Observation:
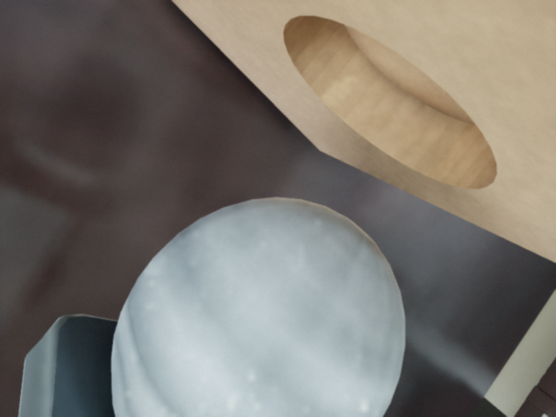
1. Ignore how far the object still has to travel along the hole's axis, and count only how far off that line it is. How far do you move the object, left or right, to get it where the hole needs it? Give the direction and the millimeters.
12 mm left
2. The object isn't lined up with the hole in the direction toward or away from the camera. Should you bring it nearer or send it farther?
Farther
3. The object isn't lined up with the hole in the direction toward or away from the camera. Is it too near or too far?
Too near
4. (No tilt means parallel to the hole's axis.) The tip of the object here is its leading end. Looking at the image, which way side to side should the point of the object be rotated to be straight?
Left
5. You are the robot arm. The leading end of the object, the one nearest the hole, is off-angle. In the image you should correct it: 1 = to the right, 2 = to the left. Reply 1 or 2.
2
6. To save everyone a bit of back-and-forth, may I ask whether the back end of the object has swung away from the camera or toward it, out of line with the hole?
Away
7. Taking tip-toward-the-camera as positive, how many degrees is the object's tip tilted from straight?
10 degrees
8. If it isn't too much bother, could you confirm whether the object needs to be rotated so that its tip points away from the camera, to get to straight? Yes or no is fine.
Yes
